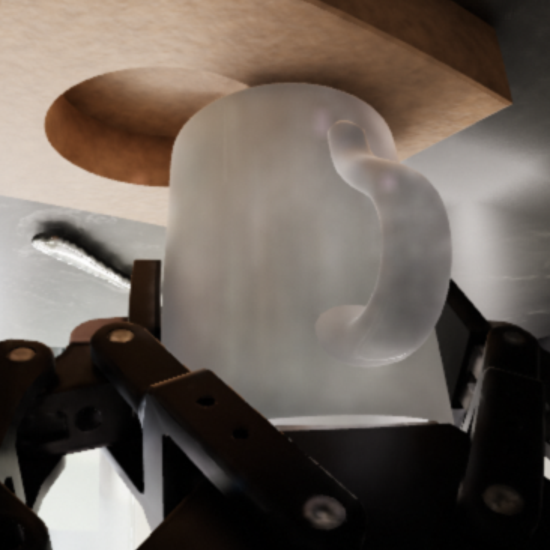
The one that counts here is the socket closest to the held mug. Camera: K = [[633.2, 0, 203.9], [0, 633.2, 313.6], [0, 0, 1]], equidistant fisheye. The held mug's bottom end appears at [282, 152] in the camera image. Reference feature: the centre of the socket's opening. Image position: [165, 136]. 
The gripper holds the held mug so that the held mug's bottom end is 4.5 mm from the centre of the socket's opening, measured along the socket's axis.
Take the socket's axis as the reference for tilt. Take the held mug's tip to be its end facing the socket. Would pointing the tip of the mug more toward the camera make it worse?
No

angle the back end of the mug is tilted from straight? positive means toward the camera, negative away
+8°

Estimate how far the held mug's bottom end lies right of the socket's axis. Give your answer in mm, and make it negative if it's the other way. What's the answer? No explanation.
34.2

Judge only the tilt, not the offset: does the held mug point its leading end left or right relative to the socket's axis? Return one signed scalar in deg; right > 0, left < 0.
-2

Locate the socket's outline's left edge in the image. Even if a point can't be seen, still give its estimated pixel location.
[47, 139]

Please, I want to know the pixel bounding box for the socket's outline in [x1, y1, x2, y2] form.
[44, 66, 286, 187]

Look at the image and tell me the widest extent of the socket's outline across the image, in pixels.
243 px

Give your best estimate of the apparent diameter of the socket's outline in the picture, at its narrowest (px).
120 px

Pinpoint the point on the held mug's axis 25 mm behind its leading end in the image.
[289, 227]

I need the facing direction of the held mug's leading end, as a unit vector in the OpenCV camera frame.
[-0.01, -0.93, 0.37]

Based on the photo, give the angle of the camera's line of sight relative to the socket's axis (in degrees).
61 degrees

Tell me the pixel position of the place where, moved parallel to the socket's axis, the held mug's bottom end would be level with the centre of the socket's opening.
[282, 139]

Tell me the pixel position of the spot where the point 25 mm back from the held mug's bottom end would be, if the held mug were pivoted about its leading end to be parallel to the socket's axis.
[285, 232]

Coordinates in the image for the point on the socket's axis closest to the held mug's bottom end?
[164, 150]

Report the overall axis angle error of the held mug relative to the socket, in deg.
8 degrees
